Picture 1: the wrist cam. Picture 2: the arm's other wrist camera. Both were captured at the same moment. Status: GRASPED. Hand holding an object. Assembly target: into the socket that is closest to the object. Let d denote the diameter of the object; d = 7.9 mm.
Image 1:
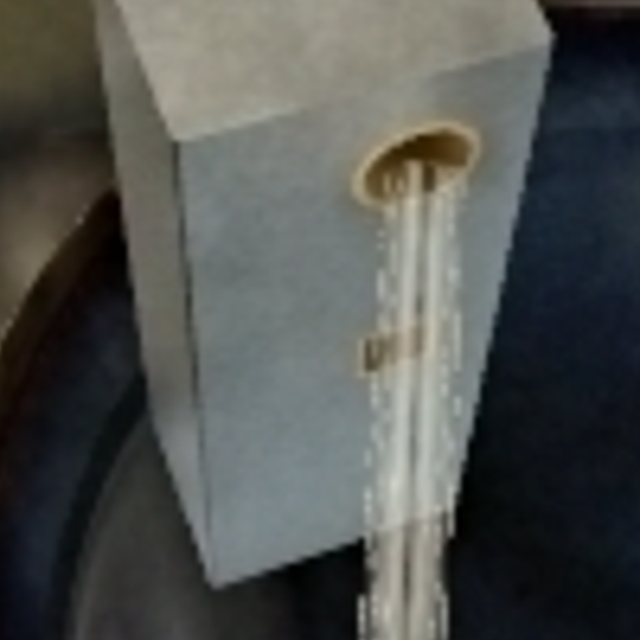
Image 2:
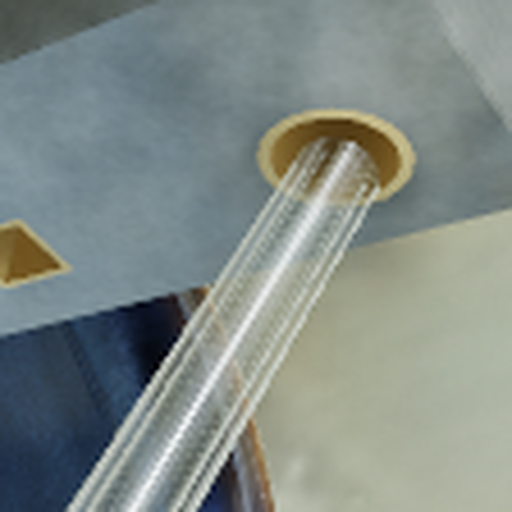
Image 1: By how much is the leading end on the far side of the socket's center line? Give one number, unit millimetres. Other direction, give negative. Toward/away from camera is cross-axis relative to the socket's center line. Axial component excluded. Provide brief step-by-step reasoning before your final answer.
Image 1: leading end at (425, 179), socket at (417, 167)
Image 2: leading end at (337, 175), socket at (334, 160)
Let g be the gap along the axis, d the offset away from image 1's camera, and s the offset to the right in image 1
s ≈ 0.2 mm
In image 1 it looks 1.4 mm out along the axis: 0.86 g + 0.5 d = 1.4
In image 2 it looks 0.4 mm across the axis (right is positive): -0.66 d + 0.76 s = 0.4
Solving: g = 1.8 mm, d = -0.4 mm
Final answer: -0.4
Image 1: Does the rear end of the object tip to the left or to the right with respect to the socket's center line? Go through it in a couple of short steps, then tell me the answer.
Leading end at (425, 179)
30 mm back along its center line: (412, 448)
If it were straight, that would be at (539, 429)
The difference has a component of 122.8 px to the left
At about 10.53 px/mm, that's 122.8 / 10.53 = 11.7 mm
Its rear end leans asin(11.7 / 30) = 23° that way, so its leading end points to the right
Final answer: Left
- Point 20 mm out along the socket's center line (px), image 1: (491, 328)
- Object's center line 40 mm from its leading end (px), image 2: (177, 437)
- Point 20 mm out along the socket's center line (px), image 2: (311, 339)
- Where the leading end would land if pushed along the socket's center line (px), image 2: (339, 159)
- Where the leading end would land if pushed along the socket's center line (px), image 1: (418, 164)
